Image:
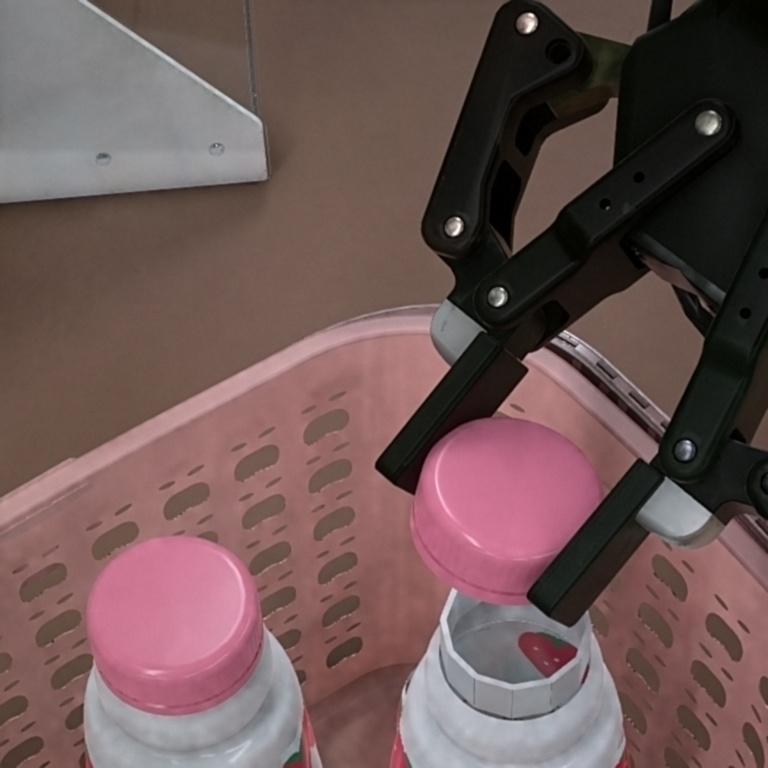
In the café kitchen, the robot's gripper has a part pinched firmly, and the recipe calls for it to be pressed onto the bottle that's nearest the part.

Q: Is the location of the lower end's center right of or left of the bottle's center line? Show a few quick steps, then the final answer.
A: Lower end at [501, 529], bottle at [516, 623]
Gap along the axis ≈ 31.9 mm
Pushed straight on, it lands at [498, 605]
Its miss has a component of 17.9 px left
Scale that way ≈ 4.39 px/mm
Offset = 17.9 / 4.39 = 4.1 mm
Final answer: left
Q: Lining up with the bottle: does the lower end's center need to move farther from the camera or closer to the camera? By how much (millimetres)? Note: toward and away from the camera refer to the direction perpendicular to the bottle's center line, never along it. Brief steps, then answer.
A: Lower end at [501, 529], bottle at [516, 623]
Gap along the axis ≈ 31.9 mm
Pushed straight on, it lands at [498, 605]
Its miss has a component of 16.5 px farther from the camera
Scale that way ≈ 3.78 px/mm
Offset = 16.5 / 3.78 = 4.4 mm
Final answer: 4.4 mm closer
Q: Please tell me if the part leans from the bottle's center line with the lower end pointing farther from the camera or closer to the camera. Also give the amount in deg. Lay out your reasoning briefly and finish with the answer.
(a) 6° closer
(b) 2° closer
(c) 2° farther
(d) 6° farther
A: If it were straight, the part would be seen about 33° from end-on
It's seen about 39° from end-on
Its top leans 39 - 33 = 6° farther from the camera, so its lower end points closer to the camera
Final answer: a
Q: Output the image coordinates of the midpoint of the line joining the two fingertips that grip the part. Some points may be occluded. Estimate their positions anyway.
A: [467, 551]
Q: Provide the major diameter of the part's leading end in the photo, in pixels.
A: 184
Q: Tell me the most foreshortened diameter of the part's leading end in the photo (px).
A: 143
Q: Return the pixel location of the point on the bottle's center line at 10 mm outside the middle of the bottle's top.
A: [517, 600]
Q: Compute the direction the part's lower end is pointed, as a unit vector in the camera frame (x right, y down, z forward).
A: [-0.14, 0.65, 0.74]
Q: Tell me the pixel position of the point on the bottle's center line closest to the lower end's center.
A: [519, 547]
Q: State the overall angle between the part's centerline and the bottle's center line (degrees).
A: 11
